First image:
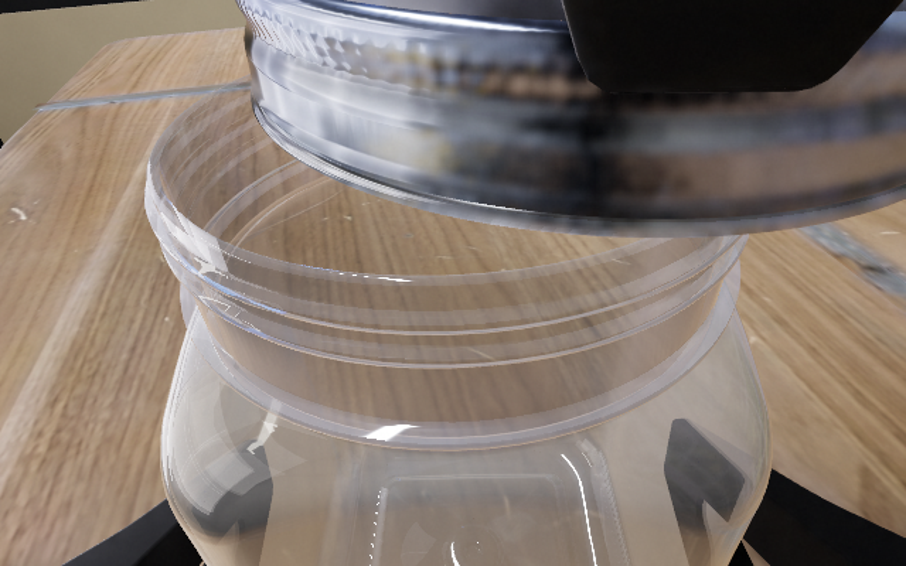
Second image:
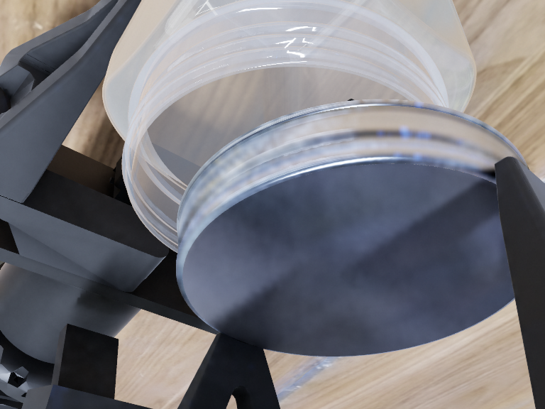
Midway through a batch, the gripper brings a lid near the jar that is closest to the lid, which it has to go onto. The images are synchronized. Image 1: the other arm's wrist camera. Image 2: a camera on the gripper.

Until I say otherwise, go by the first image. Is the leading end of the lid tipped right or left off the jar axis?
left
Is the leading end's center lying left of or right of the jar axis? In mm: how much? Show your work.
Leading end at (578, 68), jar at (449, 107)
Gap along the axis ≈ 3.6 mm
Pushed straight on, it lands at (575, 94)
Its miss has a component of 126.2 px right
Scale that way ≈ 7.23 px/mm
Offset = 126.2 / 7.23 = 17.5 mm
So: 17.5 mm right
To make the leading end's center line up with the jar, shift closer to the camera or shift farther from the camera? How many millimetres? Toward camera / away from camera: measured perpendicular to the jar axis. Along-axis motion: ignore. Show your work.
The first image: leading end at (578, 68), jar at (449, 107)
The second image: leading end at (351, 229), jar at (289, 195)
Let g be the gap along the axis, d the offset away from the first image's camera, and s the offset to the right in the first image
s ≈ 17.5 mm
In the first image it looks 4.2 mm out along the axis: 0.94 g + 0.35 d - 0.04 s = 4.2
In the second image it looks 15.1 mm across the axis (right is positive): 0.74 d + 0.68 s = 15.1
Solving: g = 3.6 mm, d = 4.3 mm
So: 4.3 mm closer
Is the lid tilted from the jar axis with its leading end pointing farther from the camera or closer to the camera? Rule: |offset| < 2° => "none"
none
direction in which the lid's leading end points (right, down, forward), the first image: [0.02, 0.79, 0.61]
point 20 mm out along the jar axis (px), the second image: (291, 264)
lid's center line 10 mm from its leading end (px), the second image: (356, 263)
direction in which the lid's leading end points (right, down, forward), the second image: [-0.03, -0.78, 0.63]
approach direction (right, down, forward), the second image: [-0.01, -0.77, 0.64]
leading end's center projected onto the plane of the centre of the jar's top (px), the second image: (350, 218)
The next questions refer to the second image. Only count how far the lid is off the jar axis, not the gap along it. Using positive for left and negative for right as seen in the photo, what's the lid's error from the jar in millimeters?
-14.4 mm
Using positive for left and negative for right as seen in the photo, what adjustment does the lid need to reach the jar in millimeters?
+14.4 mm
